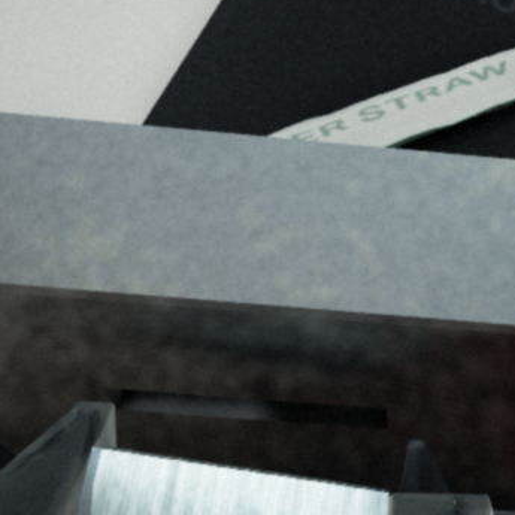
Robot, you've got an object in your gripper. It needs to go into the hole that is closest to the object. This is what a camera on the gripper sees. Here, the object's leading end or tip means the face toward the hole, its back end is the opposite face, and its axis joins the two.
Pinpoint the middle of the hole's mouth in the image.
(250, 409)

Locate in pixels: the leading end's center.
(240, 472)

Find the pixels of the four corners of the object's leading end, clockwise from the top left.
(93, 442), (389, 487), (370, 498), (85, 456)

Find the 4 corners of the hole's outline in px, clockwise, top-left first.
(101, 387), (390, 409), (386, 429), (117, 409)

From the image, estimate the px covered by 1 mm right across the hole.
8.2

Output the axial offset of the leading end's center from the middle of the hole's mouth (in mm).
10.8

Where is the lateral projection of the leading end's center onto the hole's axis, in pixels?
(235, 504)

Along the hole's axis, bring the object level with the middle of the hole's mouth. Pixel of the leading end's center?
(258, 364)

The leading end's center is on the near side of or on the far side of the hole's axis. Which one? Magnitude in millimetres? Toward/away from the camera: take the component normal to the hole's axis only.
20.4 mm to the near side

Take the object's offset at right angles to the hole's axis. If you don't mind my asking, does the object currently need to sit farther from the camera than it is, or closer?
farther

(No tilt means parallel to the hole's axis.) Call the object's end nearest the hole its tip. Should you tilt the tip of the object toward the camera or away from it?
toward

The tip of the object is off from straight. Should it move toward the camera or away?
toward

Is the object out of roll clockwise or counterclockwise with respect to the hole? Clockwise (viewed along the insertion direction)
clockwise
